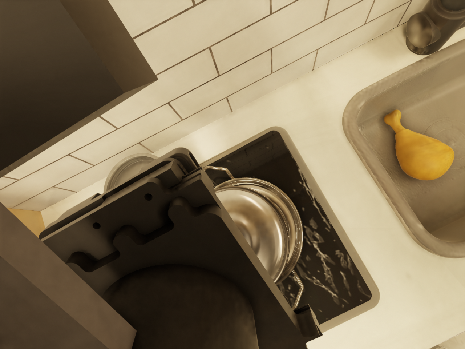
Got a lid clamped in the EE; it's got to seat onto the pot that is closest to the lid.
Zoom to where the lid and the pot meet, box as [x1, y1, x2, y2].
[120, 129, 340, 349]
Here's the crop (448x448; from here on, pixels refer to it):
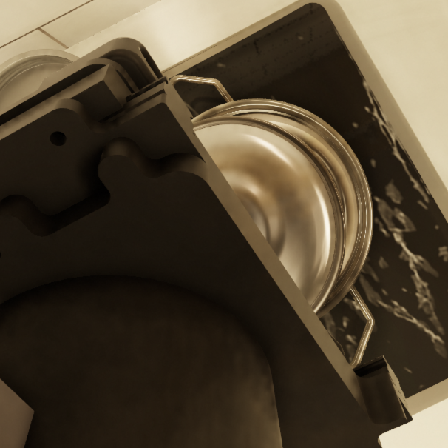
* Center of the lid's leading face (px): (230, 228)
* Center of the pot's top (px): (254, 212)
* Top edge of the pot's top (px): (253, 97)
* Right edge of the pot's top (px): (374, 211)
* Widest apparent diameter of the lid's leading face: 235 px
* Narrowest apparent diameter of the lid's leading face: 220 px
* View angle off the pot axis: 6°
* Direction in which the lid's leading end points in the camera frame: [0.25, 0.17, 0.95]
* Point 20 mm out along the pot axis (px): (249, 211)

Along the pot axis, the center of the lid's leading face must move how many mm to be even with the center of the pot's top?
Unclear when looking along the axis: probably 6 to 32 mm. A look from the side would settle it.
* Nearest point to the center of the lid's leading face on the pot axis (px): (249, 211)
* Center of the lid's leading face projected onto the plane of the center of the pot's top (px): (236, 227)

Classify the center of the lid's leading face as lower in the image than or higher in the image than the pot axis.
Lower

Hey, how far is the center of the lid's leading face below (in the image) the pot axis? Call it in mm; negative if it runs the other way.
6.7

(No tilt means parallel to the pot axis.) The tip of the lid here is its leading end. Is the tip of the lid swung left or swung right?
It's swung right.

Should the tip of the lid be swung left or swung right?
It should be swung left.

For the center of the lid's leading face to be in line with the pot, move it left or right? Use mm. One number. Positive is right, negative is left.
8.0

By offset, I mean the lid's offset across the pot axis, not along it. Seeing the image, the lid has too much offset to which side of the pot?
The left
